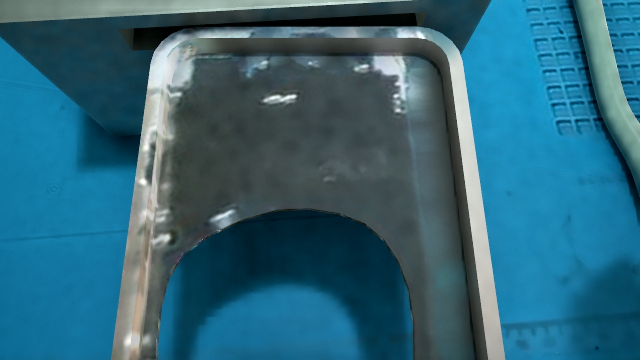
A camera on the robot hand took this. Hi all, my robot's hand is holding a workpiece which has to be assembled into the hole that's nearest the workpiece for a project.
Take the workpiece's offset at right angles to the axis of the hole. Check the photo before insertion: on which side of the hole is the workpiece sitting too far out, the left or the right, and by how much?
The right, 8.7 mm

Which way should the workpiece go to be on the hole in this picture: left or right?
left

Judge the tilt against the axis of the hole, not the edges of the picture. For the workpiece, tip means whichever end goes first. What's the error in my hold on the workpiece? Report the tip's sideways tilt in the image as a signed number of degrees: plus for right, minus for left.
3°

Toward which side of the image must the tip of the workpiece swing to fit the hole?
Left

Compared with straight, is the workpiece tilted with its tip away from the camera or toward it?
It's tilted with its tip away from the camera.

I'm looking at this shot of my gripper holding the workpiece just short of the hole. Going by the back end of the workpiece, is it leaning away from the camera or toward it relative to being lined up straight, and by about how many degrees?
Toward the camera, 2°
